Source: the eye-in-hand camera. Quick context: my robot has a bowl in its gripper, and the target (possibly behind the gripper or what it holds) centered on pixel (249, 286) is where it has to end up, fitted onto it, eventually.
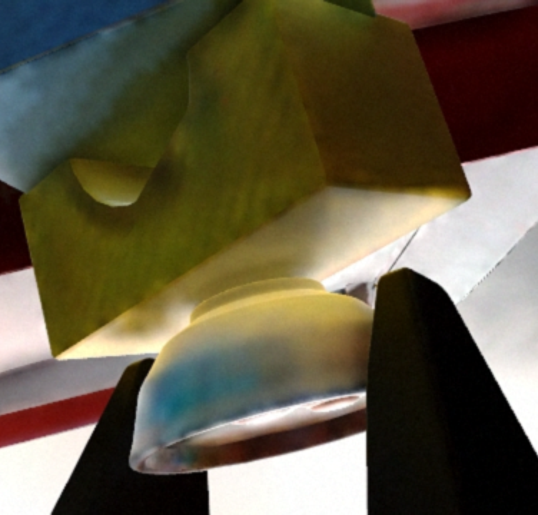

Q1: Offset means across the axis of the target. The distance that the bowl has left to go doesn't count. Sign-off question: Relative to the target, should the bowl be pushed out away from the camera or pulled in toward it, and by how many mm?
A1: In toward the camera, 2.1 mm

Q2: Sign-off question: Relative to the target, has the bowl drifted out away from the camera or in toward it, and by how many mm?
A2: Out away from the camera, 2.1 mm

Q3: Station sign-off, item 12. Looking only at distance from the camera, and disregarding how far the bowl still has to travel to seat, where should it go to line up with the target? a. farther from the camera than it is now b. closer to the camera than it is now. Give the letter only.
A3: b

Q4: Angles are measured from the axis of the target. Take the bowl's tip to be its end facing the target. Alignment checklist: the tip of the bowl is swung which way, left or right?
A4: right

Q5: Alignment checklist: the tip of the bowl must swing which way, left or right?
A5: left

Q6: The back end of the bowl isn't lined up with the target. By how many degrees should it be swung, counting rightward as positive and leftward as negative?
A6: +2.5°

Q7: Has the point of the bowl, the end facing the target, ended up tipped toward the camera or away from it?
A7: Away from it
